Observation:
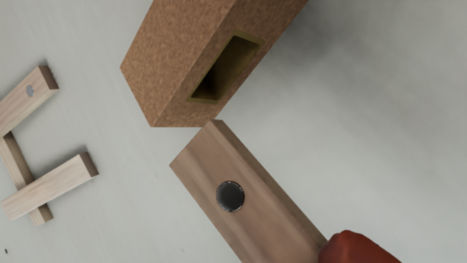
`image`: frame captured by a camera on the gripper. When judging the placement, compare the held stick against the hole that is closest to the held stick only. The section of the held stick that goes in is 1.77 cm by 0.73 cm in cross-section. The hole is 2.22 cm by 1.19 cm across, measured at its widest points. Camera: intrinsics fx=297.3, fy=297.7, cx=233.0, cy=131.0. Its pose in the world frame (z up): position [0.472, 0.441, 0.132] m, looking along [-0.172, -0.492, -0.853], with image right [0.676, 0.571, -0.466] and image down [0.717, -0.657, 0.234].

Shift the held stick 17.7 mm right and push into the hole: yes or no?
No. Swing the held stick's tail end 7 degrees left and 8 degrees closer to the camera, pivoting on its leading end. Roll it 13 degrees counterclockwise, as seen from its tail end. Then make that move, and slide it straight in.

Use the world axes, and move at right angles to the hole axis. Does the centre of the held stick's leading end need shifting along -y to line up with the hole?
no

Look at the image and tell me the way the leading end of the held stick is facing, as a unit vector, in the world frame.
[-0.99, -0.03, -0.12]

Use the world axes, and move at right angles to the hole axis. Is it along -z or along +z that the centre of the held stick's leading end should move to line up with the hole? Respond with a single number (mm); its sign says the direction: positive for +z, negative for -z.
-8.6

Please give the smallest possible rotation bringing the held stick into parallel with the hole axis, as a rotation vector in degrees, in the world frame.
[0, -10, -2]

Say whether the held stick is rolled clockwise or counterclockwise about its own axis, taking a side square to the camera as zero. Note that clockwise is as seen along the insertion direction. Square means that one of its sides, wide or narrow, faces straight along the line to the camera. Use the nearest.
counterclockwise

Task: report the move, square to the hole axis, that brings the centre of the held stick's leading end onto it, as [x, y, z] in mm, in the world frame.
[2.7, 15.3, -8.6]
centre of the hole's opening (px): (225, 71)
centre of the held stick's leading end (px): (195, 141)
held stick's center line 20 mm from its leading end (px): (242, 200)
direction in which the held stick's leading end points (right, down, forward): [-0.63, -0.72, 0.29]
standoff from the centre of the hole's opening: 13.0 mm
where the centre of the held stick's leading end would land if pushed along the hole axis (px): (174, 107)
